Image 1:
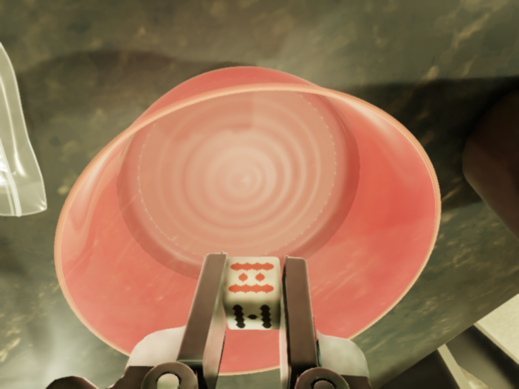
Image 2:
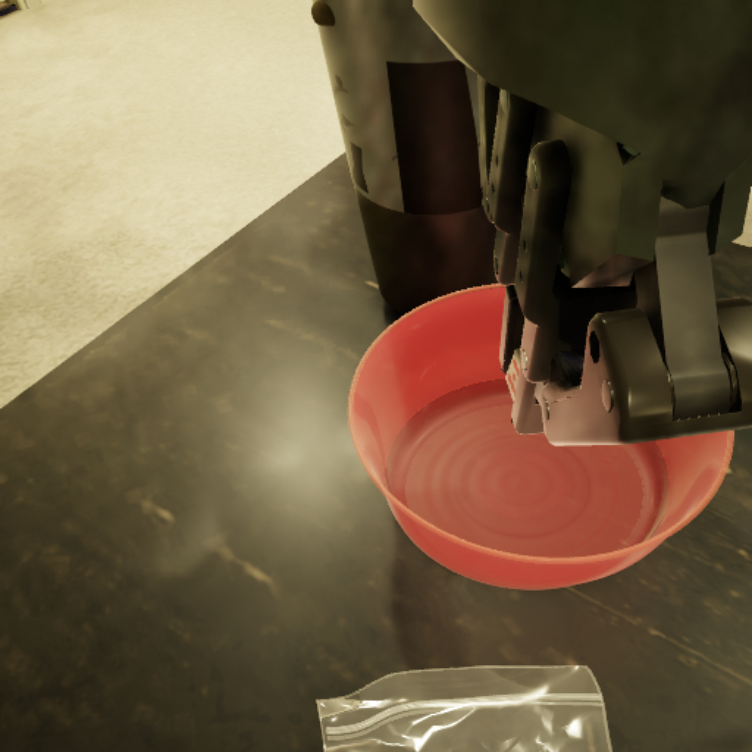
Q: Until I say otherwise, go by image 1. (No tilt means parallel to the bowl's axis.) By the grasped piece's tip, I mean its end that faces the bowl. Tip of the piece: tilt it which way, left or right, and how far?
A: 13° to the left
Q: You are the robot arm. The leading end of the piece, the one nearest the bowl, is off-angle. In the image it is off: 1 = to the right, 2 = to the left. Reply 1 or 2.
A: 1
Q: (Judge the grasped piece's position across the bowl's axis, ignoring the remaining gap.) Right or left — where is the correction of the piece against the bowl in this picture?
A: Right
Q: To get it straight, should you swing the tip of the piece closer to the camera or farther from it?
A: farther
